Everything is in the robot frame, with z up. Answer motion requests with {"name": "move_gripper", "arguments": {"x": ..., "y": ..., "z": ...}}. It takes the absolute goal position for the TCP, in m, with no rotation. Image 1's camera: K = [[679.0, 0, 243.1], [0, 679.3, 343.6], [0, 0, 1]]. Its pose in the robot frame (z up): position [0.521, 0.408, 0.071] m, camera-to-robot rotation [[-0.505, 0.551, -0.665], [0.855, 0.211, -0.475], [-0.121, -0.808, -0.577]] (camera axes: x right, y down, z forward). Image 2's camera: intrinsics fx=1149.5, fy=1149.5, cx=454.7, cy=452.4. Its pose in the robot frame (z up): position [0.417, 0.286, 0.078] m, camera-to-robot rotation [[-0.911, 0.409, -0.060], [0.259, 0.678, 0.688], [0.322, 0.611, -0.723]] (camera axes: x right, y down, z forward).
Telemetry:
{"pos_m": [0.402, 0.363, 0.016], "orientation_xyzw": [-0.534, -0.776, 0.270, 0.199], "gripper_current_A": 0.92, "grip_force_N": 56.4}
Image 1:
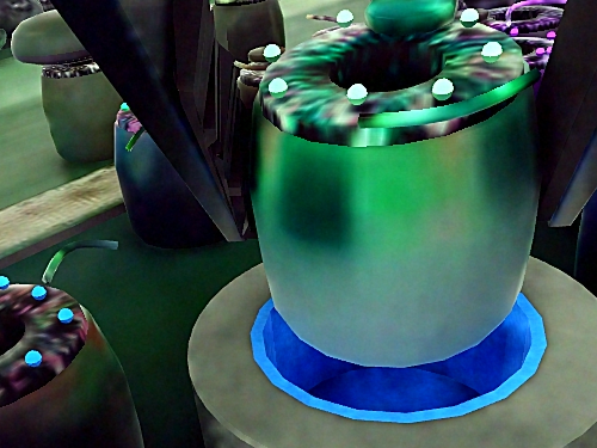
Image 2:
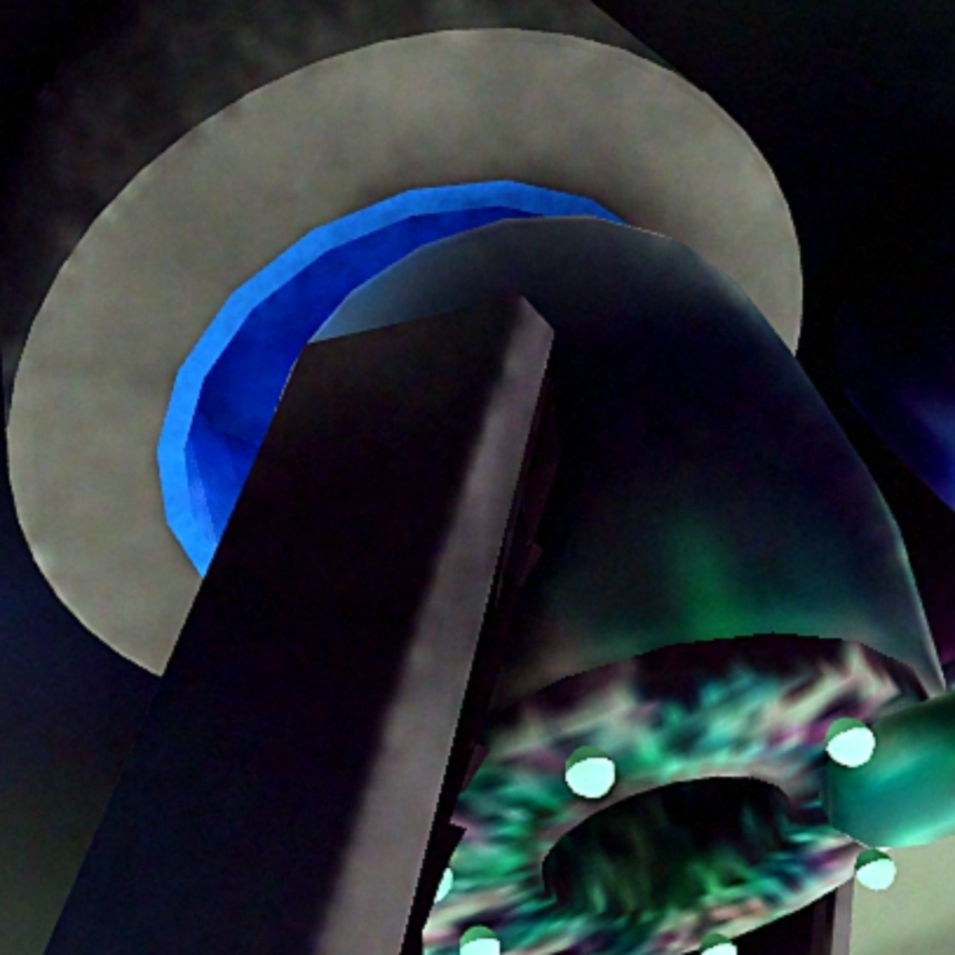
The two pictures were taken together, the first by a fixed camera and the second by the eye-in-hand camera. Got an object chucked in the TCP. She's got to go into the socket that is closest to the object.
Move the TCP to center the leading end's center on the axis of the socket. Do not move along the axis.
{"name": "move_gripper", "arguments": {"x": 0.409, "y": 0.366, "z": 0.016}}

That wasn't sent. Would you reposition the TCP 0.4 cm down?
{"name": "move_gripper", "arguments": {"x": 0.402, "y": 0.363, "z": 0.012}}
